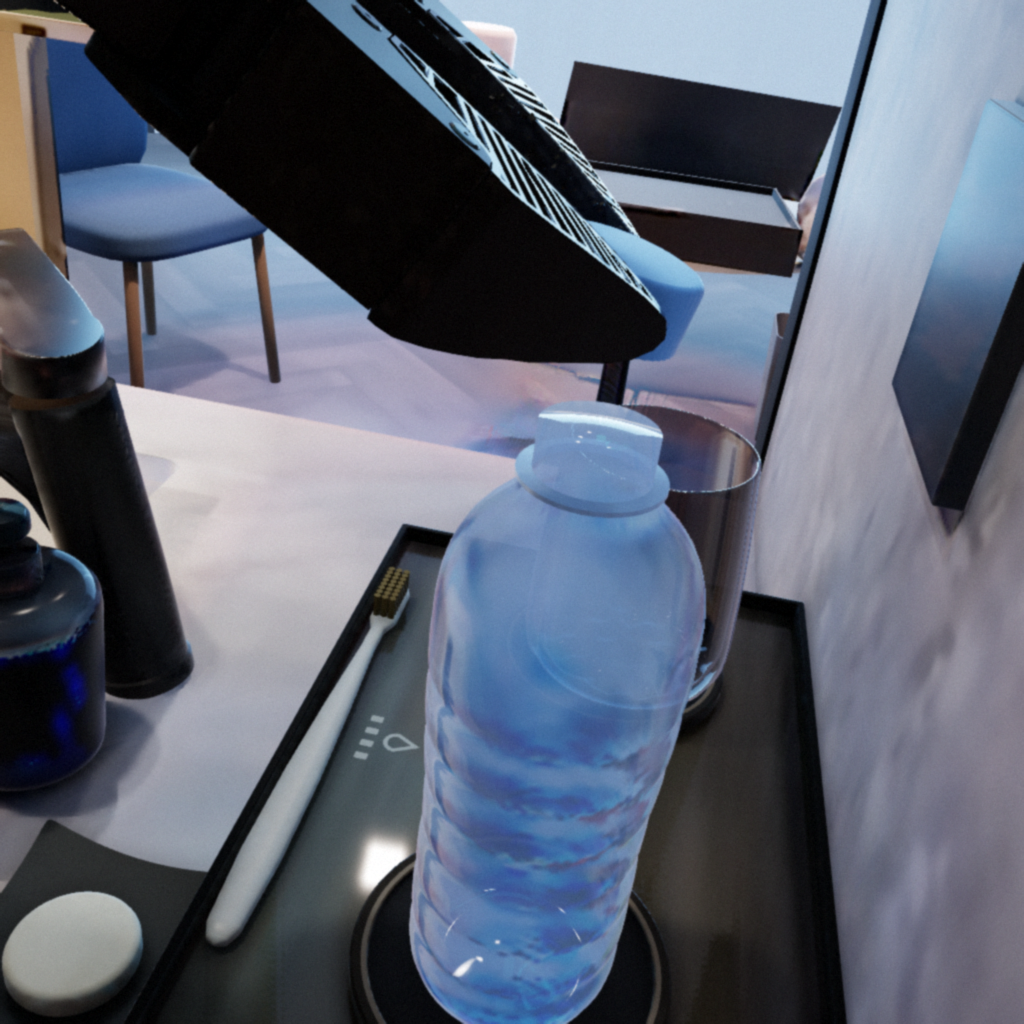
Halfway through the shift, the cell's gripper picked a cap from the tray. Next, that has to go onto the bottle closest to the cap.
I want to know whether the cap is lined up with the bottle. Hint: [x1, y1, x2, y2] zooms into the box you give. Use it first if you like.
[430, 170, 810, 550]
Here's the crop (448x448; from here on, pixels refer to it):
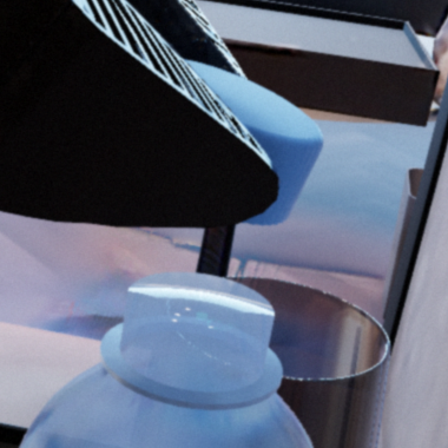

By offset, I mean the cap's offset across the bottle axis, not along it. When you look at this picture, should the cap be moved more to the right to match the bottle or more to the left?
right

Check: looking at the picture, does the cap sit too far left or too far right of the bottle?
Too far left

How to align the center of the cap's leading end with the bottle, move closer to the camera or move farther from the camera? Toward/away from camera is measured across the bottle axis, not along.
Farther

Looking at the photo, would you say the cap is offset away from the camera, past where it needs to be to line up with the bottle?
No

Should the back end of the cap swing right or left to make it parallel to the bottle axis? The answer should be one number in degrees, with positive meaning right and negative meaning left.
-14

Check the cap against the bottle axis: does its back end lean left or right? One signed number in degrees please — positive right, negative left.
14
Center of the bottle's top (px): (201, 303)
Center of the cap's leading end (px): (201, 177)
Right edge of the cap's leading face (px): (289, 213)
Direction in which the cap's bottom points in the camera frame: [-0.35, 0.81, 0.48]
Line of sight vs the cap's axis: 73 deg
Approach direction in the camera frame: [-0.11, 0.86, 0.50]
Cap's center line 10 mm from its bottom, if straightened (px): (211, 116)
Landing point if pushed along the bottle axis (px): (180, 305)
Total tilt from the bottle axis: 14 deg
